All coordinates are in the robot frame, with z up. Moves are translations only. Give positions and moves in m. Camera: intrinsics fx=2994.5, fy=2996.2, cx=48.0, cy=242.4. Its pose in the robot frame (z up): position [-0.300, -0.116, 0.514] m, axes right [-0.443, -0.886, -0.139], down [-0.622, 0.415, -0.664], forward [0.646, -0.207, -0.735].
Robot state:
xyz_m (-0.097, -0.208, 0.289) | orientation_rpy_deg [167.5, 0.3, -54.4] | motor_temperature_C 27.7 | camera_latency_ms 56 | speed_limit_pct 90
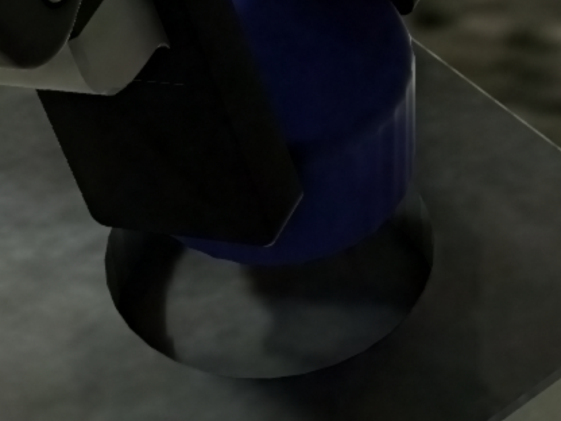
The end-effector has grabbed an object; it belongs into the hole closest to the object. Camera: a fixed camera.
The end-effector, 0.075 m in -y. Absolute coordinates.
(-0.097, -0.283, 0.289)
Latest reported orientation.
[167.5, 0.3, -54.4]
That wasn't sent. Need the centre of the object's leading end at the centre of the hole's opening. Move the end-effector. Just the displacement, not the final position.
(-0.006, 0.004, -0.007)
